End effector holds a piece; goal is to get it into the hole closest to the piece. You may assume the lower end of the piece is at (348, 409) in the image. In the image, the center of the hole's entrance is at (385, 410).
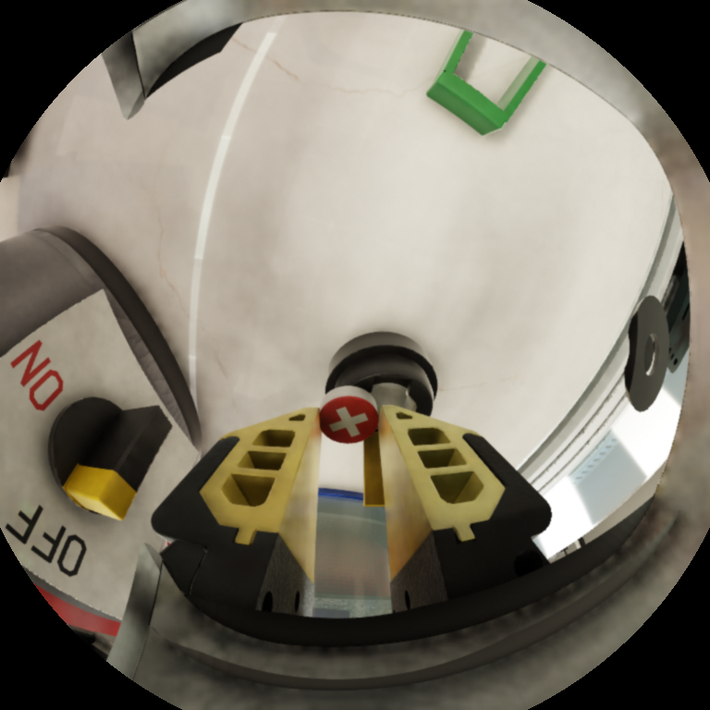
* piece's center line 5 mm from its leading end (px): (348, 417)
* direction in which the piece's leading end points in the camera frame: [-0.03, -0.43, 0.90]
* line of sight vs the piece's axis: 37°
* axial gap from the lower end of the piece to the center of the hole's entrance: 5.4 mm
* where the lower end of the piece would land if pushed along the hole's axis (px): (348, 400)
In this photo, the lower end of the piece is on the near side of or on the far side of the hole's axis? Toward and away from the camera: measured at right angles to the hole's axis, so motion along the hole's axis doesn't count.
near side
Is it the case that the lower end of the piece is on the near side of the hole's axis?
yes
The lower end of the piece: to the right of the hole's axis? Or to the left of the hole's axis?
left
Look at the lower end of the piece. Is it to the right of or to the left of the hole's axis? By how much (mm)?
15.0 mm left
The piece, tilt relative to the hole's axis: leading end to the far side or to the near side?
far side
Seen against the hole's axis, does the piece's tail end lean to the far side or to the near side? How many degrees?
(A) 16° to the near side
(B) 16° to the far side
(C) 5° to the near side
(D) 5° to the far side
C
